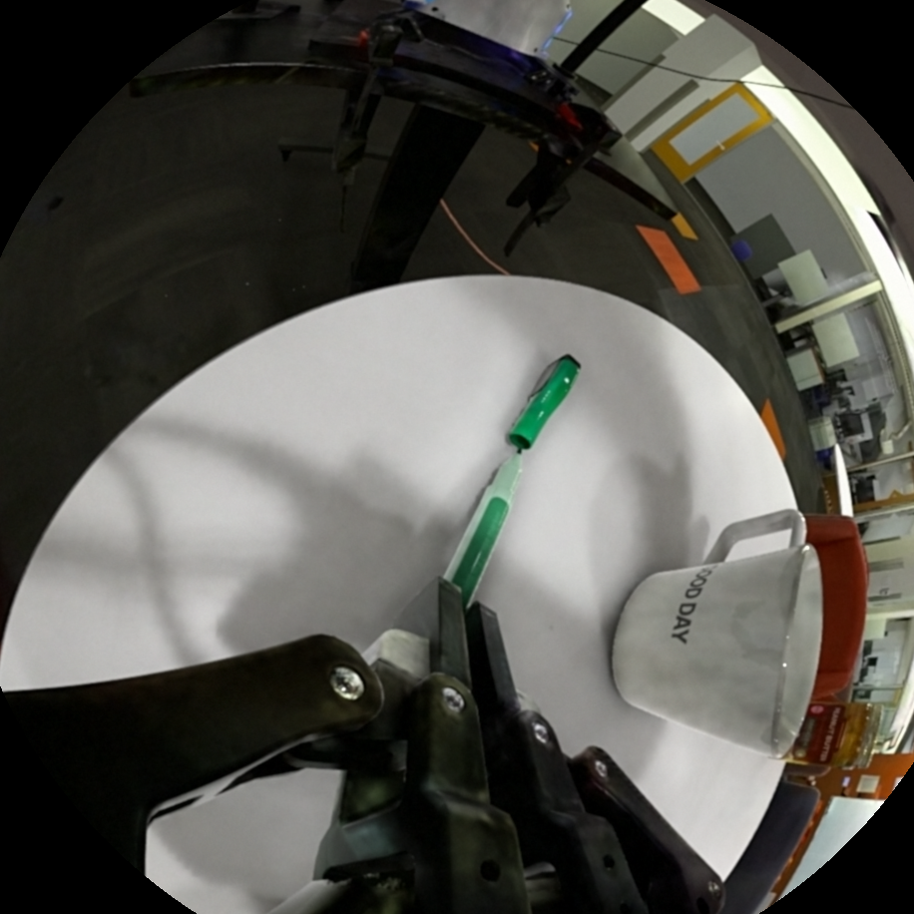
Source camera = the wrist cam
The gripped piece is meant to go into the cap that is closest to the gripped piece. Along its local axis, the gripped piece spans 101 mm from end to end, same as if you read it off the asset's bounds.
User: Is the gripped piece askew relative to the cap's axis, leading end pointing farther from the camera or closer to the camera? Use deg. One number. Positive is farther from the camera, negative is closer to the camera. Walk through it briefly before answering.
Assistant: If it were straight, the gripped piece would be seen about 60° from end-on
It's seen about 46° from end-on
Its rear end leans 60 - 46 = 14° closer to the camera, so its leading end points farther from the camera
Final answer: +14
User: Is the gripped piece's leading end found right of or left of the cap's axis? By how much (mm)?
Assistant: 1.7 mm right
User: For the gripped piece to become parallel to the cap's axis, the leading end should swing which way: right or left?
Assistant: right
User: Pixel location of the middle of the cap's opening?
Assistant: [520, 441]
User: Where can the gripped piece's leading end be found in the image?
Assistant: [521, 447]
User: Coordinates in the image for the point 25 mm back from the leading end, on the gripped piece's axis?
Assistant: [500, 494]
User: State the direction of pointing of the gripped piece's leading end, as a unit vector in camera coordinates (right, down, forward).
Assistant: [0.37, -0.70, 0.61]
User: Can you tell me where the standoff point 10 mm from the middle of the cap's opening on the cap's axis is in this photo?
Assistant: [508, 461]
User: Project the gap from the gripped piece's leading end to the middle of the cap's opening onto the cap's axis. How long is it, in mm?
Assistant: 0.9 mm
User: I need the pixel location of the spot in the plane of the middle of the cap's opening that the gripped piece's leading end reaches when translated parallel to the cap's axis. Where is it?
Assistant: [522, 445]
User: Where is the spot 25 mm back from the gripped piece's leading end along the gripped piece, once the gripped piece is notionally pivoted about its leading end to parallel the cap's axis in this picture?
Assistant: [491, 498]
